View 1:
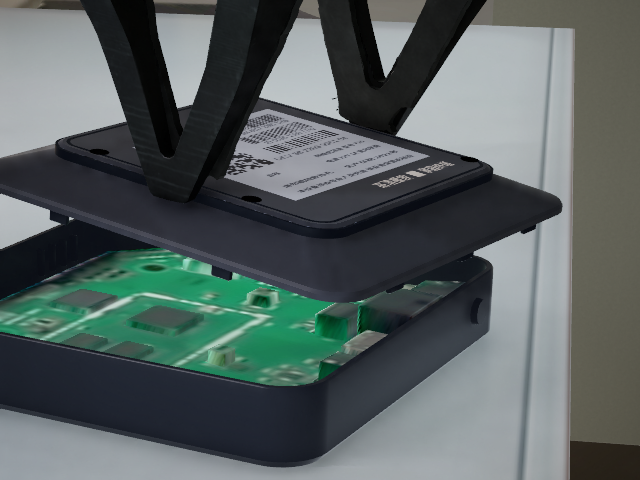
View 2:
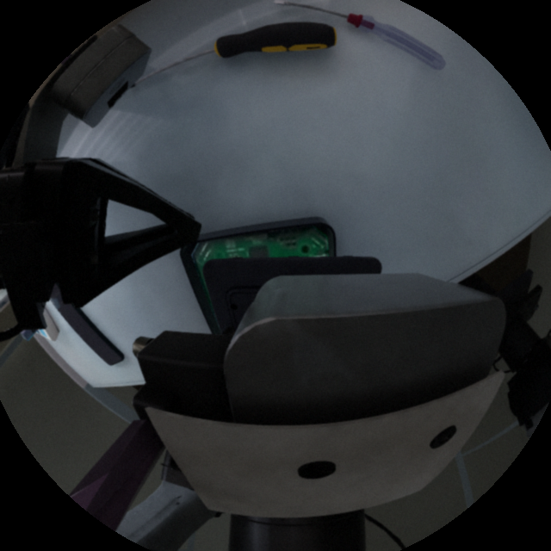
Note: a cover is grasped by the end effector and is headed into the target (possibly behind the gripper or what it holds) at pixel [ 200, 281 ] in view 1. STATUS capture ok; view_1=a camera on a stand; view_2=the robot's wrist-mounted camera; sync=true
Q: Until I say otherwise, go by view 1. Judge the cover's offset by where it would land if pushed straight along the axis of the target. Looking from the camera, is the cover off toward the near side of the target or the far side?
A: Far side
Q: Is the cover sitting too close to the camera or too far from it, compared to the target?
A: Too far
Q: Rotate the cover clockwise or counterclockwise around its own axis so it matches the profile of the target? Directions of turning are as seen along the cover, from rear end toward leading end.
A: counterclockwise
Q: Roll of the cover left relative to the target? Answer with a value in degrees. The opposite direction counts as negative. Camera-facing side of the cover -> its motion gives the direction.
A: 6.8
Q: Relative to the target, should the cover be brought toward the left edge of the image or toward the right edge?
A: It should be brought toward the left edge.
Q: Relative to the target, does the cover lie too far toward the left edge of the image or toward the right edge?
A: It lies too far toward the right edge.
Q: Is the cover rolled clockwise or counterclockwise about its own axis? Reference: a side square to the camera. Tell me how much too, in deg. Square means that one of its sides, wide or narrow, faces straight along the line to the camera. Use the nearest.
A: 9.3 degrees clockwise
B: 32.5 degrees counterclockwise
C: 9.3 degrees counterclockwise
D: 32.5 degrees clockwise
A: D
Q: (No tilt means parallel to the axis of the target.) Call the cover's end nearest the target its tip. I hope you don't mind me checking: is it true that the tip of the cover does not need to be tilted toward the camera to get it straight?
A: No
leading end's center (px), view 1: [273, 202]
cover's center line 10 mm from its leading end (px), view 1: [278, 163]
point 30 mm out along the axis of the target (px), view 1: [202, 157]
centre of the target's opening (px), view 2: [264, 301]
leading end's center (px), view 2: [292, 320]
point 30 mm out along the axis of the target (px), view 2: [260, 328]
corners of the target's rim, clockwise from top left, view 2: [178, 246], [333, 223], [333, 341], [220, 349]
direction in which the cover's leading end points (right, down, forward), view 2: [0.03, -0.58, 0.82]
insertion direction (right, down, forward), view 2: [0.04, -0.49, 0.87]
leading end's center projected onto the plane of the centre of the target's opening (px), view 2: [292, 307]
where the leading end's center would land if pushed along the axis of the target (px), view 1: [272, 265]
